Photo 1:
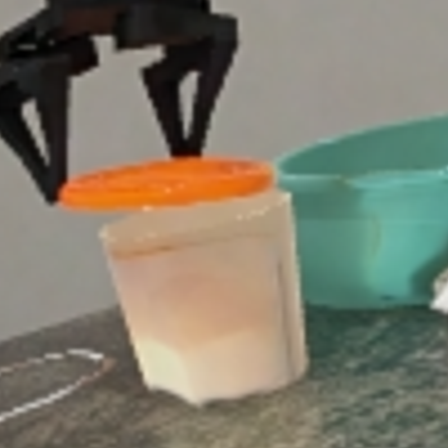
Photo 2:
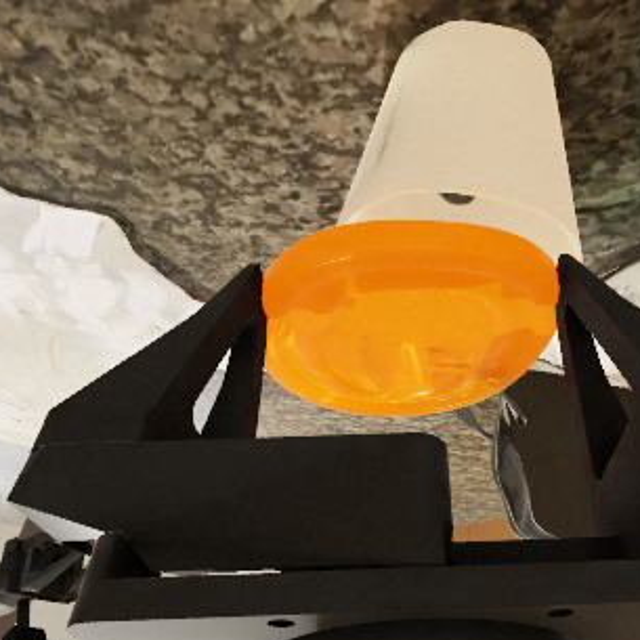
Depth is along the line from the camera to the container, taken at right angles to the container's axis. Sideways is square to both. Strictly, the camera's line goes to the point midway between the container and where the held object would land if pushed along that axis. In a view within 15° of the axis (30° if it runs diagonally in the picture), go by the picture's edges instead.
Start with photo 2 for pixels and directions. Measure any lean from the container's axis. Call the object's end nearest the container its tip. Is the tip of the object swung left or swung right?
It's swung left.
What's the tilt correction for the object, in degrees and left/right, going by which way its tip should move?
7° right
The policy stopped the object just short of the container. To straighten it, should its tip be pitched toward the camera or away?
Its tip should be pitched away from the camera.
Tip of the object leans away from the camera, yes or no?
No
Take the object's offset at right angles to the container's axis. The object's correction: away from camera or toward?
Away from the camera.
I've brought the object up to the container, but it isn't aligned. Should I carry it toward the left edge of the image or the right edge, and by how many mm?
The right edge, 13.1 mm
